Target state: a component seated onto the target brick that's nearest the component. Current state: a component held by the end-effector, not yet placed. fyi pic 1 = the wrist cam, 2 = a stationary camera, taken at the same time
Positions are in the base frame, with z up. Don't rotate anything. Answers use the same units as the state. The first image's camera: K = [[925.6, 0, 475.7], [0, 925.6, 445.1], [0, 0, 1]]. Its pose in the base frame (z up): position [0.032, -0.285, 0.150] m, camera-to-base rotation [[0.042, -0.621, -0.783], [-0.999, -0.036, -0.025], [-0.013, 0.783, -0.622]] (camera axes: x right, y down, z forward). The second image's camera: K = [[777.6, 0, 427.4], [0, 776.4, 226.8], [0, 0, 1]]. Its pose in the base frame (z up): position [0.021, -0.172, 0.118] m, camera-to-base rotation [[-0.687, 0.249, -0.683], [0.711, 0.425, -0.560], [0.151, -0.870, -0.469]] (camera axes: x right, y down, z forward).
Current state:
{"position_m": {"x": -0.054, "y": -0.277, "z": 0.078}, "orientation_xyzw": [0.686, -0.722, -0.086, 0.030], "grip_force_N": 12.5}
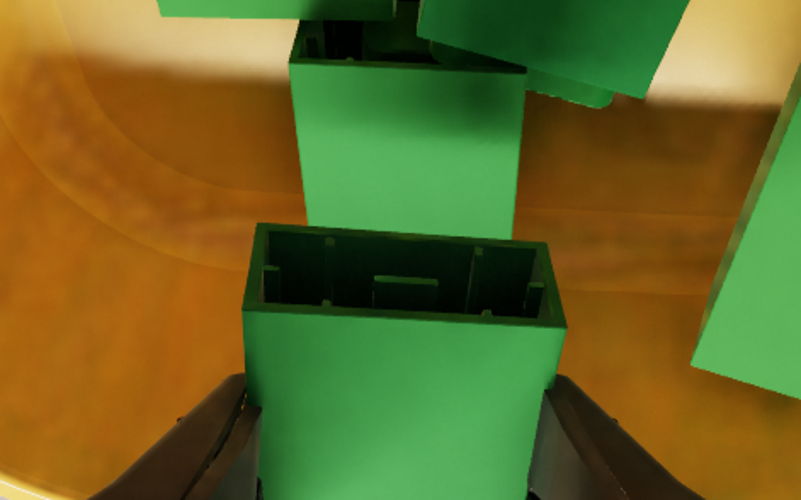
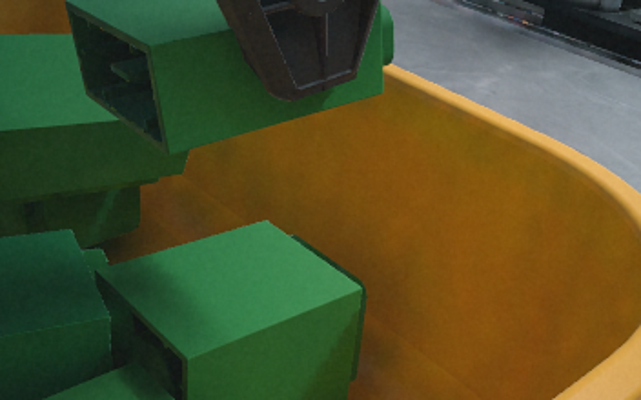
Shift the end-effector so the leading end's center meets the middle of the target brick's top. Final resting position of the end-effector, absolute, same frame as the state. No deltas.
{"x": -0.055, "y": -0.277, "z": 0.041}
